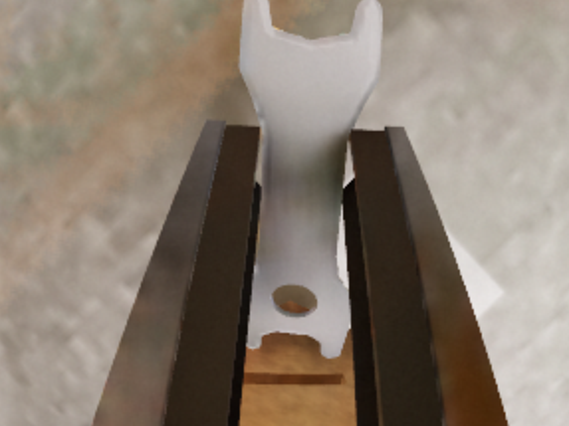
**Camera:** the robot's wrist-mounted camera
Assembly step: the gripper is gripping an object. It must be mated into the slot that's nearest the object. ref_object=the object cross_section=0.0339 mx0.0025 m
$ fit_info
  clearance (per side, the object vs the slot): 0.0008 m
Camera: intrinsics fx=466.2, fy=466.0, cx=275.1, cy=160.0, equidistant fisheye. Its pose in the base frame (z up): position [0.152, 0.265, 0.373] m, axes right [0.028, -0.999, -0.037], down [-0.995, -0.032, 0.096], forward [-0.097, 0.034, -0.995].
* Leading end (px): [290, 352]
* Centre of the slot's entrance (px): [289, 379]
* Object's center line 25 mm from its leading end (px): [294, 297]
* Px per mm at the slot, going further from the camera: 2.8
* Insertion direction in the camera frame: [-0.01, 0.81, 0.59]
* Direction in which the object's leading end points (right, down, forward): [-0.03, 0.89, 0.46]
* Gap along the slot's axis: 0.0026 m
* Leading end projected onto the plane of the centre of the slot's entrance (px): [290, 356]
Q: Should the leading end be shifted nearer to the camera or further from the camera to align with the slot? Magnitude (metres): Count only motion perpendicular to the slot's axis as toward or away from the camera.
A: Nearer, 0.0084 m
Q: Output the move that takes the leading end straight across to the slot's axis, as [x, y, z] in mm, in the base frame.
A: [-4.2, -0.1, 7.2]
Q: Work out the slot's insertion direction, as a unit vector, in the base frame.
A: [-0.86, 0.00, -0.50]
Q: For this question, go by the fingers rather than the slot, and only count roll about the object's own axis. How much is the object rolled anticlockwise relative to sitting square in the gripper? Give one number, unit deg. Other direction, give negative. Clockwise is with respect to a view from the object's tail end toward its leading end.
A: -6
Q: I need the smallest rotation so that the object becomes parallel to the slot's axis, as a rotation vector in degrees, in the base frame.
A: [0, -8, 1]
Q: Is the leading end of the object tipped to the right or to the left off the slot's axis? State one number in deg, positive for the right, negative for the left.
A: -1
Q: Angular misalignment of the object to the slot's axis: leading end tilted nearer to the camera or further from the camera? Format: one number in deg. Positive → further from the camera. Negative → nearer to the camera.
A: -8
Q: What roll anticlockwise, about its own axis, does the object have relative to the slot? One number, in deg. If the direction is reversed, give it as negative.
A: -7
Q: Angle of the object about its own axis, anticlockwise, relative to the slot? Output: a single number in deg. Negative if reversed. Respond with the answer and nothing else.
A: -7
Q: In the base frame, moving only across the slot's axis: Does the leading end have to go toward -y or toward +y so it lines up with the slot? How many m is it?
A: -y, 0.0001 m
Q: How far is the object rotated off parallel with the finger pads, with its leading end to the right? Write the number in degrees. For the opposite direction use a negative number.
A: 0
